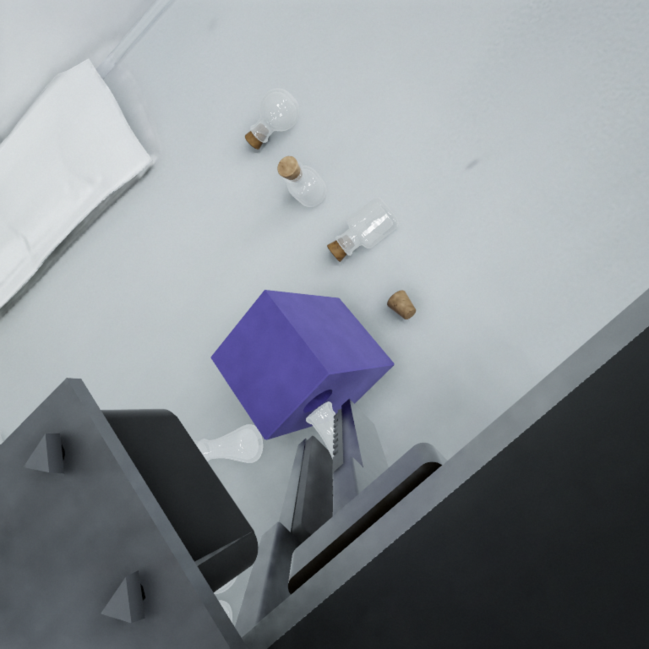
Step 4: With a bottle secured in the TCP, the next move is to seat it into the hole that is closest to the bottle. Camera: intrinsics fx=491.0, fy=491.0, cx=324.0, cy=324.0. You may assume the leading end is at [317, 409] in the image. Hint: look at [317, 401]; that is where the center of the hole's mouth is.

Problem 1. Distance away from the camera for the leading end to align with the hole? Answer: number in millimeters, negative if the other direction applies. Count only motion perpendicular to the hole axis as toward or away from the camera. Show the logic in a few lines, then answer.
Leading end at [317, 409], hole at [317, 401]
Gap along the axis ≈ 1.4 mm
Pushed straight in, it lands at [314, 406]
Its miss has a component of 2.6 px farther from the camera
Scale that way ≈ 0.78 px/mm
Offset = 2.6 / 0.78 = 3.3 mm
So: -3.3

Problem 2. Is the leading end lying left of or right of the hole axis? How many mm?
1.8 mm left

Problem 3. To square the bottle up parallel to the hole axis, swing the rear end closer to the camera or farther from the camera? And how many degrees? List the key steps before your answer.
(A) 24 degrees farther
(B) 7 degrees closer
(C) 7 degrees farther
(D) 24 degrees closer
If it were straight, the bottle would be seen about 76° from end-on
It's seen about 83° from end-on
Its rear end leans 83 - 76 = 7° farther from the camera, so its leading end points closer to the camera
So: B

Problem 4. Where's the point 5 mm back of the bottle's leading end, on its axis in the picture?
[326, 421]

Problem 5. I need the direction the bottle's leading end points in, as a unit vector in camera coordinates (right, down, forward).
[-0.60, -0.76, 0.26]

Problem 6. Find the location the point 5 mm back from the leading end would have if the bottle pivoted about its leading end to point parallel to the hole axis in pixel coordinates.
[325, 421]

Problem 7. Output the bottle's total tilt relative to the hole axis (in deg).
7
